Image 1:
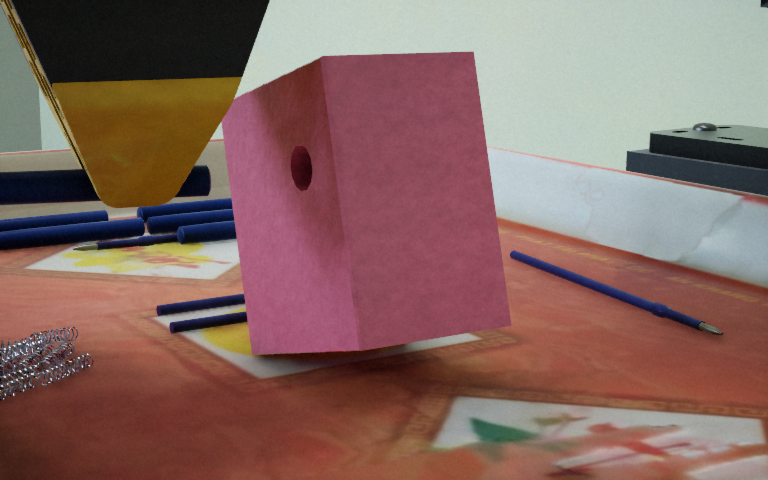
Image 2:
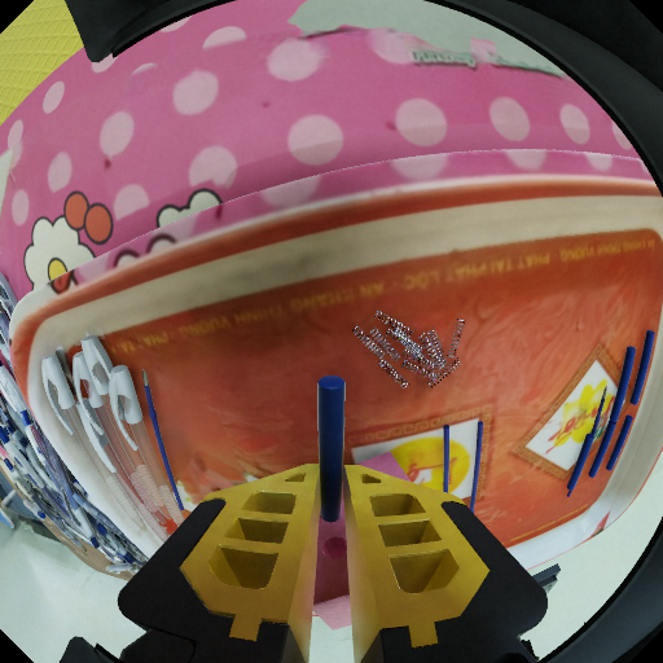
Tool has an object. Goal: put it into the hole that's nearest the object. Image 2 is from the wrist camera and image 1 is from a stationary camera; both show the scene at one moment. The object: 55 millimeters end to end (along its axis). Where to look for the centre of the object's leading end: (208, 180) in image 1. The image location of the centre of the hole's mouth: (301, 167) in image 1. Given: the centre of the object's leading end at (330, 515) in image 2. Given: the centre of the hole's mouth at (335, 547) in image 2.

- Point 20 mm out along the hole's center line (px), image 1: (219, 174)
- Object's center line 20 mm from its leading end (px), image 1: (116, 184)
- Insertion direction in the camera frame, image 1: [0.85, -0.10, 0.51]
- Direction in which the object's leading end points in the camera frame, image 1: [0.94, -0.06, 0.33]
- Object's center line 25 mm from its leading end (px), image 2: (331, 467)
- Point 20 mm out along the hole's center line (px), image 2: (324, 521)
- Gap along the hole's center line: 21.5 mm
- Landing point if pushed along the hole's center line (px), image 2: (342, 543)
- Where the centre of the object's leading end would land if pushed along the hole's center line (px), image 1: (296, 173)
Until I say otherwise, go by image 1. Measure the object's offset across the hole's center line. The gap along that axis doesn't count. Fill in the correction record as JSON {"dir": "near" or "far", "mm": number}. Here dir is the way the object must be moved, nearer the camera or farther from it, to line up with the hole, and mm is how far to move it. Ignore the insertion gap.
{"dir": "near", "mm": 2.8}
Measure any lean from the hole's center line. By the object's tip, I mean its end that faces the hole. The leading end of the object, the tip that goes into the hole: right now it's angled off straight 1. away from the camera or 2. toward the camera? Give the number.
2
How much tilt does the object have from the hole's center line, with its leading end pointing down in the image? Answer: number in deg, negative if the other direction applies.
2
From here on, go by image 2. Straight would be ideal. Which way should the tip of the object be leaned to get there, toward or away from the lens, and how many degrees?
Toward the lens, 4°
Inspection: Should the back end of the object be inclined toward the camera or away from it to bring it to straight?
The back end should be inclined 4° away from the camera.
